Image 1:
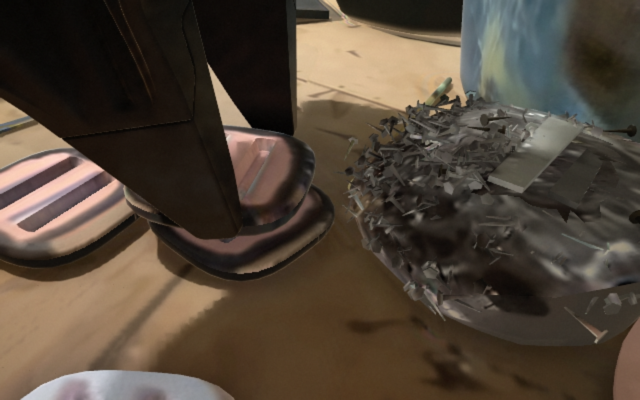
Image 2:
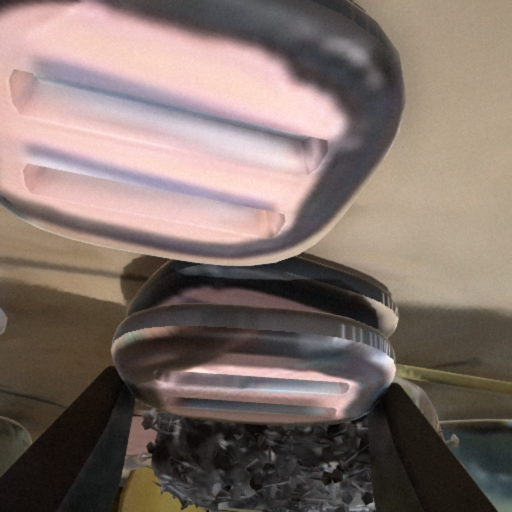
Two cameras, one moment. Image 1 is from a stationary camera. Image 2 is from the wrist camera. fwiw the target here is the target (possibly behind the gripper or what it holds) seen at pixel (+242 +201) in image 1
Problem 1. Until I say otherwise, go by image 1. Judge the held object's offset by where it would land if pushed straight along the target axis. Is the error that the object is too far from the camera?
Yes
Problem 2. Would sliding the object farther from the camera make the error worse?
Yes
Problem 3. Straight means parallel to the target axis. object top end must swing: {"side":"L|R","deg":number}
{"side":"R","deg":2}
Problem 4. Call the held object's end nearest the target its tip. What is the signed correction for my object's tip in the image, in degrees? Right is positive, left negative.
-2°
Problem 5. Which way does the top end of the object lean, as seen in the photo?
Left
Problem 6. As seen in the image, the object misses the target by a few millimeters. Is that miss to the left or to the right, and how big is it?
To the left, 4.2 mm
